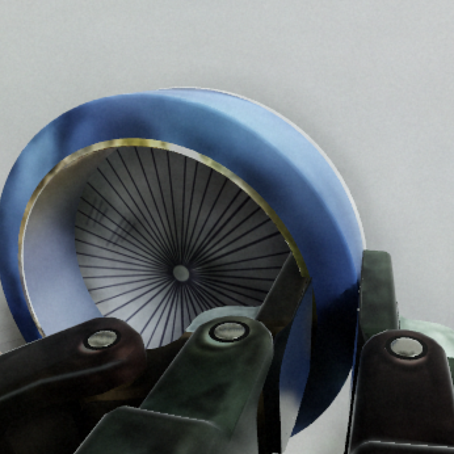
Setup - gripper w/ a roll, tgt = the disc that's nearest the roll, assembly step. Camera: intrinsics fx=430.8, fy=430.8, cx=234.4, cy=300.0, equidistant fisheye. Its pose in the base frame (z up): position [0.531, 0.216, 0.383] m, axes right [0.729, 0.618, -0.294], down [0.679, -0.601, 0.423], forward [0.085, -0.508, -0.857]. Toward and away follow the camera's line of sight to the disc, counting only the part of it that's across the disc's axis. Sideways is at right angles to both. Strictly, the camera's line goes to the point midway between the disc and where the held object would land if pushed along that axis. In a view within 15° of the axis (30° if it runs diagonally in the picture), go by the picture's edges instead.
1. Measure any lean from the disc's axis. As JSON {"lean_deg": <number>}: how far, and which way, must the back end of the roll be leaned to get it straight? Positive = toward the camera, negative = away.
{"lean_deg": 2.3}
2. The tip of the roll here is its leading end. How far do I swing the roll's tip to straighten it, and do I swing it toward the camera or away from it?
2.3°, away from the camera
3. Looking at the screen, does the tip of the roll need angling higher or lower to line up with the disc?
Lower
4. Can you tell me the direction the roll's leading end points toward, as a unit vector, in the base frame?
[-0.04, 0.04, -1.00]
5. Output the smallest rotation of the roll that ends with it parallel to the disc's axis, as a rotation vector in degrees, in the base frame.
[-2, -2, 0]
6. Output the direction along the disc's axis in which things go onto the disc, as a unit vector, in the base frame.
[0.00, 0.00, -1.00]
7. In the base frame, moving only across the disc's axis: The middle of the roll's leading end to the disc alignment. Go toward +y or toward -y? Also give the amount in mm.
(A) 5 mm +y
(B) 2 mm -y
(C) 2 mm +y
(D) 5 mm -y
D
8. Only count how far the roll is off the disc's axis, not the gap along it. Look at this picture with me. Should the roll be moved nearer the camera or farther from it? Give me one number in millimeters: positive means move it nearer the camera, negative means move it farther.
-5 mm
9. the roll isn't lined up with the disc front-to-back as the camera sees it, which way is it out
forward, toward the camera
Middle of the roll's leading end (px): [185, 267]
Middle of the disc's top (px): [180, 274]
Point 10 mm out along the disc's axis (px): [165, 288]
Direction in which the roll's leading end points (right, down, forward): [0.29, -0.48, 0.83]
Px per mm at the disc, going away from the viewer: 2.9
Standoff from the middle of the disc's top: 3 mm
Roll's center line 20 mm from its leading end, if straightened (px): [152, 297]
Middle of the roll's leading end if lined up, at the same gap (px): [175, 278]
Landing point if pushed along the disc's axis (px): [190, 262]
